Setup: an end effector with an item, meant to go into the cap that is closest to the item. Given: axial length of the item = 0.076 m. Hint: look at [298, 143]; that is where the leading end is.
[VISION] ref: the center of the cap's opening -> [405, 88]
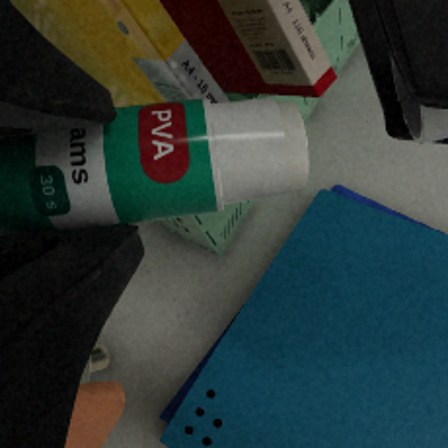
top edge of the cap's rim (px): [393, 38]
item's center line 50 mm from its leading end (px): [27, 175]
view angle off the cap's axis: 79 deg
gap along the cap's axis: 20.1 mm
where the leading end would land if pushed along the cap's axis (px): [406, 117]
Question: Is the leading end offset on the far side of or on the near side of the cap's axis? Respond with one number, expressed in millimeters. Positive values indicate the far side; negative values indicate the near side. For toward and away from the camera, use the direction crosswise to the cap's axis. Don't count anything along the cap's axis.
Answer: 5.9
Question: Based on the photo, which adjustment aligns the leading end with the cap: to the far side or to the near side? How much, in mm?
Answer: near side, 5.9 mm
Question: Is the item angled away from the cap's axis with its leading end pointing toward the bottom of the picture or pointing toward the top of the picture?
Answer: down
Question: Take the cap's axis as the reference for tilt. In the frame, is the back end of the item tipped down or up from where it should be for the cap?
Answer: up
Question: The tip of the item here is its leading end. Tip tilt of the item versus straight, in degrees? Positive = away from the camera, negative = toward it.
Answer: +15°
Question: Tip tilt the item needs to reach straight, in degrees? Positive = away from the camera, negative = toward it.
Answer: -15°
